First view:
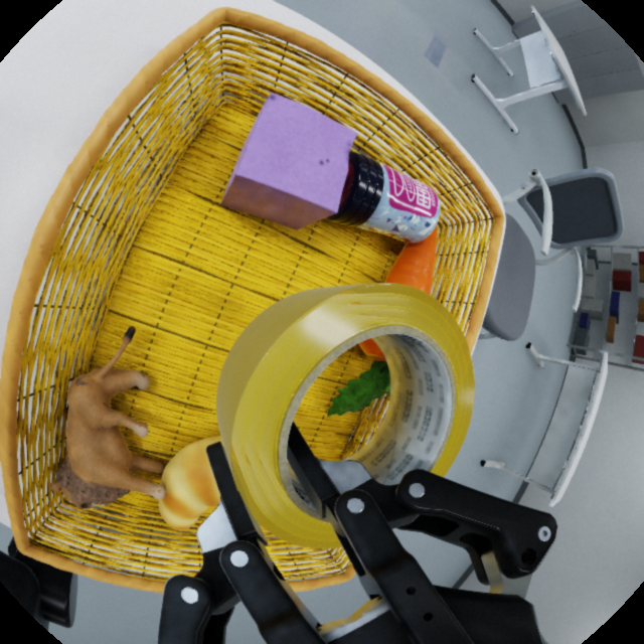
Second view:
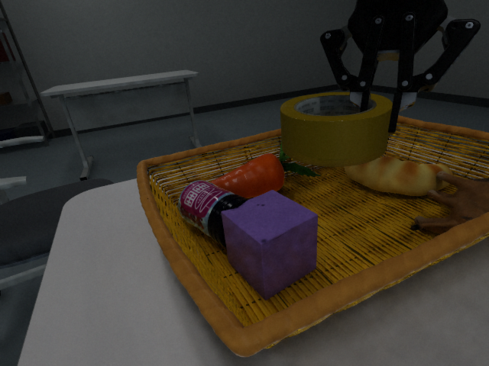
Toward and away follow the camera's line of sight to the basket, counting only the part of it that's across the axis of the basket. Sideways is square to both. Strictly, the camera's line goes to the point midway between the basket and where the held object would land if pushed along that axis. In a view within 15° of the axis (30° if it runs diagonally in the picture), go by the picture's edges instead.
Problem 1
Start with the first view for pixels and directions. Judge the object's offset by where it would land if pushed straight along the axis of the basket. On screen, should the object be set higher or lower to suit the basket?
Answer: higher
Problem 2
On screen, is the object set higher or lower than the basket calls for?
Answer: lower
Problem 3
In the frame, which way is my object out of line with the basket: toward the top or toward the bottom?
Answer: bottom
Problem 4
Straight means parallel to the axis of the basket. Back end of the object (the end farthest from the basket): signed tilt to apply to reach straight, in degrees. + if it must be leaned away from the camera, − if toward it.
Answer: 3°
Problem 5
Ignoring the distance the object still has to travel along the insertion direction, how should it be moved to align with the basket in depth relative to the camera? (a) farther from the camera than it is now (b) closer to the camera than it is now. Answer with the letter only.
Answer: b
